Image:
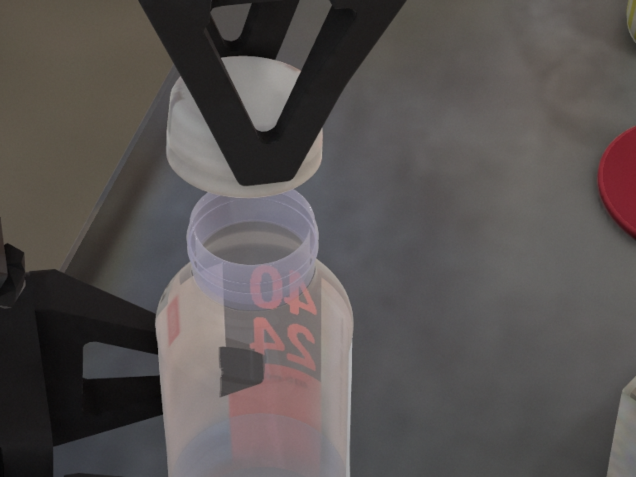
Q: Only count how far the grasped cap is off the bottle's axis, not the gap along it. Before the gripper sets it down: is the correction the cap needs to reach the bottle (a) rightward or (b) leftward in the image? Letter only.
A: a
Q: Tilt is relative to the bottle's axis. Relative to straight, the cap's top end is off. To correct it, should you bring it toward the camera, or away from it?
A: toward
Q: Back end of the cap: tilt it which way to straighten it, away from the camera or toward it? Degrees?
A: Toward the camera, 10°
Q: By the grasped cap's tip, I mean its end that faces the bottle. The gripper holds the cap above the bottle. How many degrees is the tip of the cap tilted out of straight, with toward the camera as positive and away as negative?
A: +10°
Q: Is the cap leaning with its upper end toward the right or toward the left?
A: Its upper end is leaning toward the right.
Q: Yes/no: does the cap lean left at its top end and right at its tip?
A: no
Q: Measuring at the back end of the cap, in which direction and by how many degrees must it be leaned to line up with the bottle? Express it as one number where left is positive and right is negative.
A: +3°
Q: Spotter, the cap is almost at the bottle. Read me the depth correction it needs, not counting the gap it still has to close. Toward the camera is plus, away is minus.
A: +2.8 mm
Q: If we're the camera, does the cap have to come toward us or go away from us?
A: toward us
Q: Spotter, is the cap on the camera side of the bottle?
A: No
